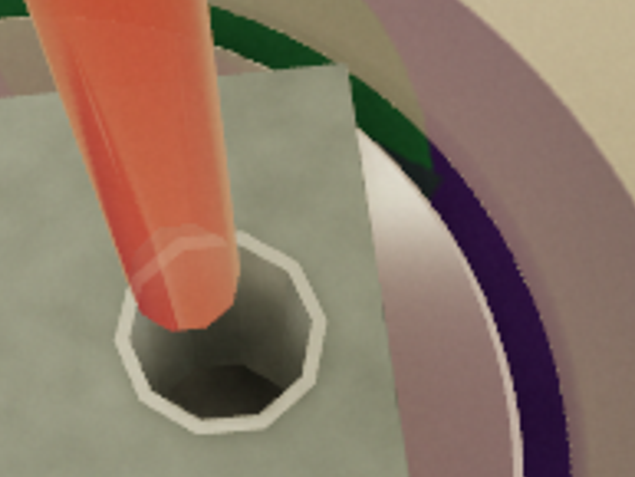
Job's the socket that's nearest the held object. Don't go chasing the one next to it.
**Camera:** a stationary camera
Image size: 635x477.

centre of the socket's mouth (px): x=220, y=330
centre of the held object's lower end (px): x=183, y=276
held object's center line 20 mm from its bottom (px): x=150, y=141
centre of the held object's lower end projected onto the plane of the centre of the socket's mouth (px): x=188, y=326

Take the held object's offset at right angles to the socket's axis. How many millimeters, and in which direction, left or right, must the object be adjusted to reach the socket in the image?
1.7 mm, right

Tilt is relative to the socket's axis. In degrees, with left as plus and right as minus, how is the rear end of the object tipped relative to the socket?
+2°

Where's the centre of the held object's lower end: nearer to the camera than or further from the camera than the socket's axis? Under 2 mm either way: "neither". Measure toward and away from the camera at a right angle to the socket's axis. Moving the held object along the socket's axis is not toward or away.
neither

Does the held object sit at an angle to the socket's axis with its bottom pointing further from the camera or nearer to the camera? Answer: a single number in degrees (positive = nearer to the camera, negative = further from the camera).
-5
